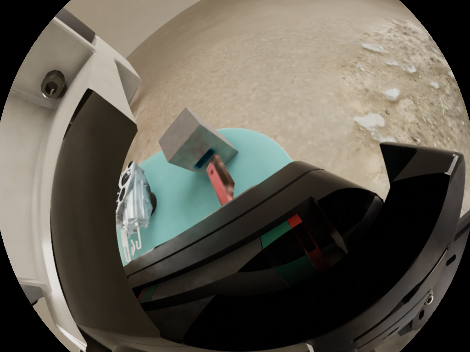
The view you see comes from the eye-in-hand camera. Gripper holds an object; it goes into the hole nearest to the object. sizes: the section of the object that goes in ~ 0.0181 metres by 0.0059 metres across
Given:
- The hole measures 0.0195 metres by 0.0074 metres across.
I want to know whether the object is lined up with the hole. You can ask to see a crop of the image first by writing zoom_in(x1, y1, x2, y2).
zoom_in(170, 120, 270, 220)
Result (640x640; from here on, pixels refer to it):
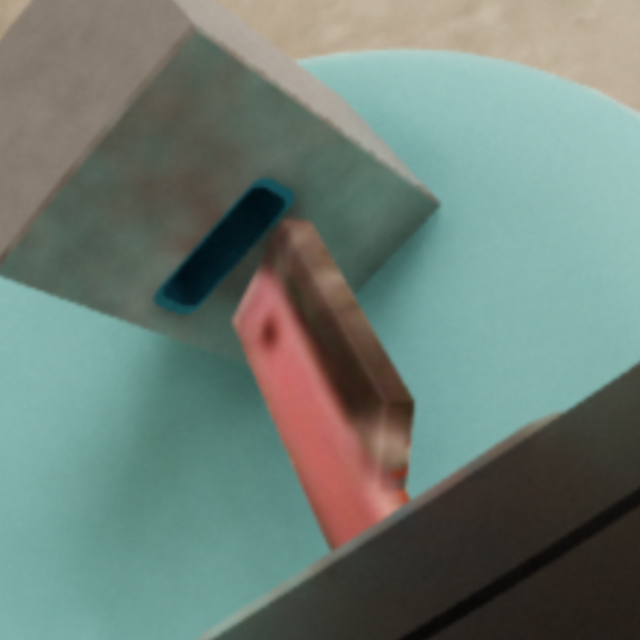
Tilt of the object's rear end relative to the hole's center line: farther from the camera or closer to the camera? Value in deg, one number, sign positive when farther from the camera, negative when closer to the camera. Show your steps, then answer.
If it were straight, the object would be seen about 53° from end-on
It's seen about 51° from end-on
Its rear end leans 53 - 51 = 2° closer to the camera, so its leading end points farther from the camera
Answer: -2
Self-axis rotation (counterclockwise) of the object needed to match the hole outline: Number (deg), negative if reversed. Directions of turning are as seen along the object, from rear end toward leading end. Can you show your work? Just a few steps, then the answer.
Across its leading end, its midline runs from (249, 267) to (287, 270)
Matched to the hole, that would run from (254, 261) to (282, 276)
So it's rolled about 22° counterclockwise
Answer: -22
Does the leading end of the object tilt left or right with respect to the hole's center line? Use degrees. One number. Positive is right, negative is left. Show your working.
Leading end at (268, 268)
30 mm back along its center line: (361, 448)
If it were straight, that would be at (392, 434)
The difference has a component of 33.4 px left
At about 8.61 px/mm, that's 33.4 / 8.61 = 3.9 mm
Its rear end leans asin(3.9 / 30) = 7° that way, so its leading end points right
Answer: 7
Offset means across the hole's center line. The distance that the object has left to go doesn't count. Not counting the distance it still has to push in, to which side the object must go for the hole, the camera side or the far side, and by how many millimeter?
To the camera side, 5.4 mm.
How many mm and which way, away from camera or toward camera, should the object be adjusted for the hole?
5.4 mm toward the camera.
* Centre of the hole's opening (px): (223, 248)
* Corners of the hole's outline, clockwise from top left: (256, 182), (290, 202), (193, 309), (157, 294)
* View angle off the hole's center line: 51 degrees
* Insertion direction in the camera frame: [-0.55, -0.69, 0.47]
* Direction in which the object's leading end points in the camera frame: [-0.43, -0.74, 0.52]
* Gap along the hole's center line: 2.9 mm
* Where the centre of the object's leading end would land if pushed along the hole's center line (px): (258, 254)
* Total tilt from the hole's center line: 8 degrees
